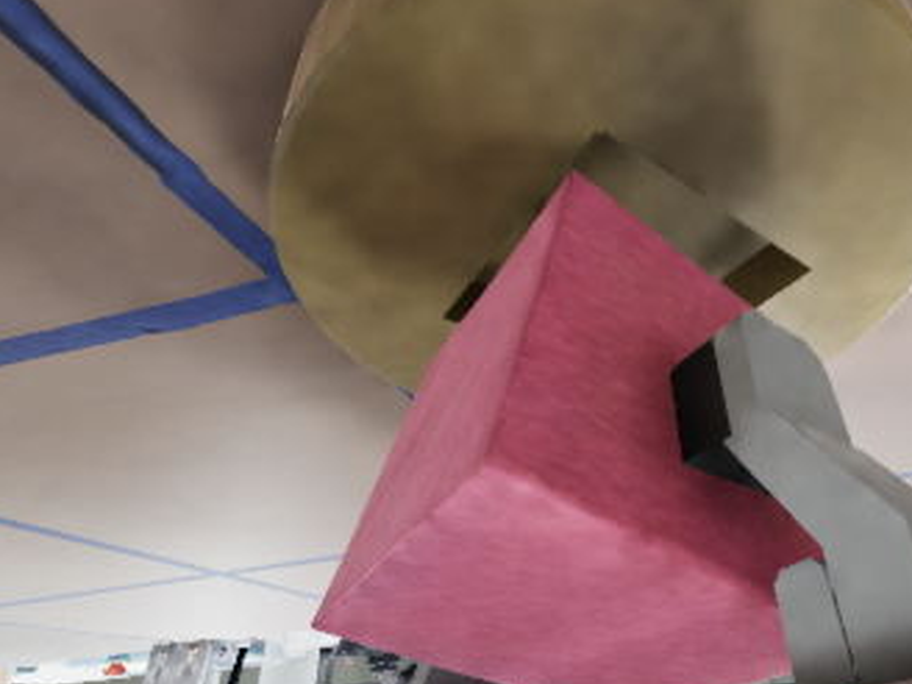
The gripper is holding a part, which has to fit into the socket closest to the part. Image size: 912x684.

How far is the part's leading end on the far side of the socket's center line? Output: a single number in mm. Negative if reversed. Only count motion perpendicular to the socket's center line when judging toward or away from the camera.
-3.6
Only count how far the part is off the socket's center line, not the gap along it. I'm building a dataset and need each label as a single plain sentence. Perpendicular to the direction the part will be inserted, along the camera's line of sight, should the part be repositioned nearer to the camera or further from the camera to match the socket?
It should be repositioned further from the camera.
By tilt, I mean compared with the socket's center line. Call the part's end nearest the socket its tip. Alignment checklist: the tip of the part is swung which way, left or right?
right
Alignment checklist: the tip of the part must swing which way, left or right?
left
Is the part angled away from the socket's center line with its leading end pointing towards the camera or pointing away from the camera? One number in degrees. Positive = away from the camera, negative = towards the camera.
14.8
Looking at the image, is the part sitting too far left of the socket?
Yes
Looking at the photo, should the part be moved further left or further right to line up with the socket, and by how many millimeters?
Further right, 4.4 mm
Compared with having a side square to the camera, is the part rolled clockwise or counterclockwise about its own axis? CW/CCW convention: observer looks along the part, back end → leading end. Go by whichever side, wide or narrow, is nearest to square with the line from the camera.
Clockwise
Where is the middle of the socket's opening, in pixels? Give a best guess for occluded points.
[623, 294]
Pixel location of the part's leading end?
[609, 359]
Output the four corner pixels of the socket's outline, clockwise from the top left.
[598, 127], [814, 269], [637, 387], [438, 319]
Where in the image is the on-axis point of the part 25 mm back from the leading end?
[598, 453]
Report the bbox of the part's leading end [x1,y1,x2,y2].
[423, 166, 816, 475]
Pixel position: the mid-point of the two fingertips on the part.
[594, 454]
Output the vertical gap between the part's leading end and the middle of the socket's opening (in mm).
19.4
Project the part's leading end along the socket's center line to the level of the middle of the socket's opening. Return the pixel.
[603, 286]
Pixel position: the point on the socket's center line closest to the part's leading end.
[631, 366]
